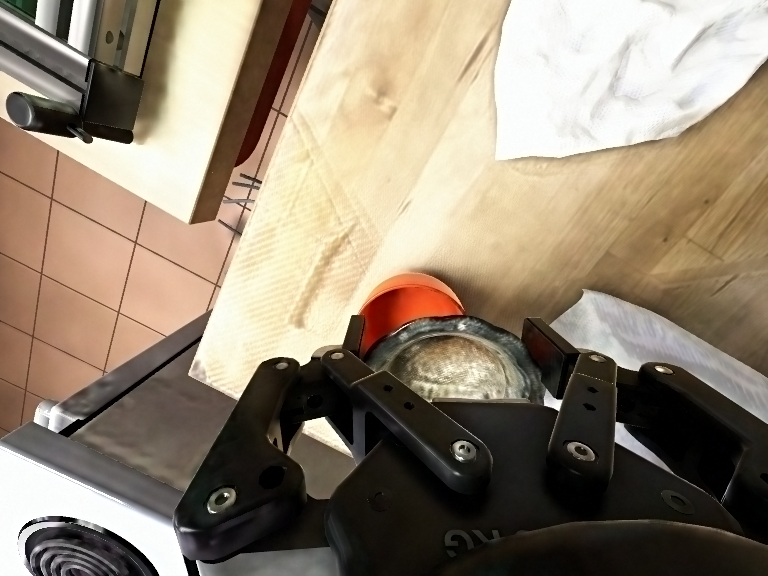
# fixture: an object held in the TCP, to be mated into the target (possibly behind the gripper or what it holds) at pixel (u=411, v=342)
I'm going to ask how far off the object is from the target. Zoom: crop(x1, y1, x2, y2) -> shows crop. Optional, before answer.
crop(310, 140, 640, 470)
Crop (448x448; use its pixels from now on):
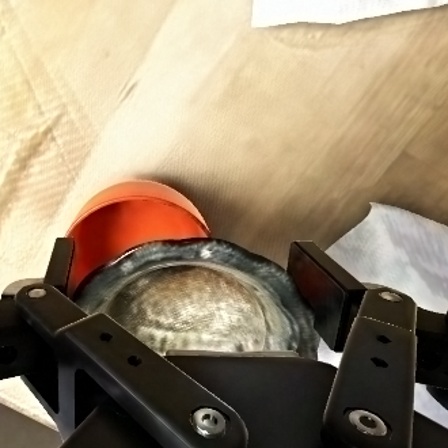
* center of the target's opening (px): (137, 274)
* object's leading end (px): (179, 312)
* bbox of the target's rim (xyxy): [59, 200, 217, 340]
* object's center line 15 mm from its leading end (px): (182, 334)
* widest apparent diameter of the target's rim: 158 px
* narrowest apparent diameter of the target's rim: 140 px
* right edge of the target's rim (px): (218, 271)
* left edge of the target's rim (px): (60, 277)
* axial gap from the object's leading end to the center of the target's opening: 16.5 mm
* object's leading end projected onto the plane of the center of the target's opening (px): (176, 291)

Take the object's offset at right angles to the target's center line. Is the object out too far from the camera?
Yes

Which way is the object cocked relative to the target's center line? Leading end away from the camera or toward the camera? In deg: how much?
0.3° toward

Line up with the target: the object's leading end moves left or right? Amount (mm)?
16.8 mm left

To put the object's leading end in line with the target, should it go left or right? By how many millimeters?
16.8 mm left
